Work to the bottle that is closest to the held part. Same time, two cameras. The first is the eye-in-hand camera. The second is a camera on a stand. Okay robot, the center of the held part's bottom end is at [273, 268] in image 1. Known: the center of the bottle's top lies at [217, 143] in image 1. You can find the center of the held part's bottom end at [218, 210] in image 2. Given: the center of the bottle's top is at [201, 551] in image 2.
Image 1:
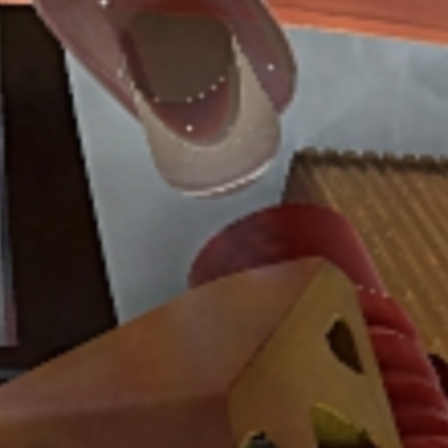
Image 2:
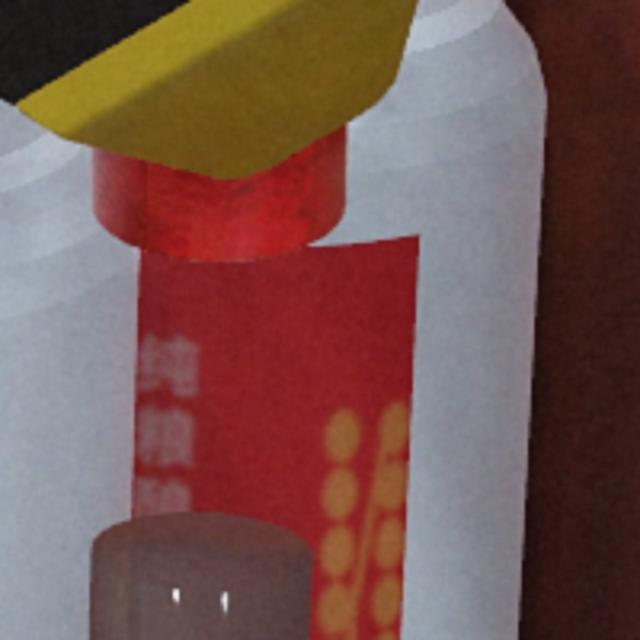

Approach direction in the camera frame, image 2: [-0.04, 0.95, 0.32]
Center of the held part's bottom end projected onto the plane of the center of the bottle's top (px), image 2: [206, 550]
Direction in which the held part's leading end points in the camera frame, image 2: [-0.01, 0.89, 0.45]
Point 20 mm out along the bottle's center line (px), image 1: [251, 224]
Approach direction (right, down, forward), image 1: [-0.27, -0.61, 0.74]
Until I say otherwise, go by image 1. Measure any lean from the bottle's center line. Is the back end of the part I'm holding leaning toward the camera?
No.
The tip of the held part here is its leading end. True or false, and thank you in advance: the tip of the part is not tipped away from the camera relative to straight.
True
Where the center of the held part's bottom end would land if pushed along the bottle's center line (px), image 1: [218, 140]
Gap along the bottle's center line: 29.6 mm
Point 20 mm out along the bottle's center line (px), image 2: [209, 323]
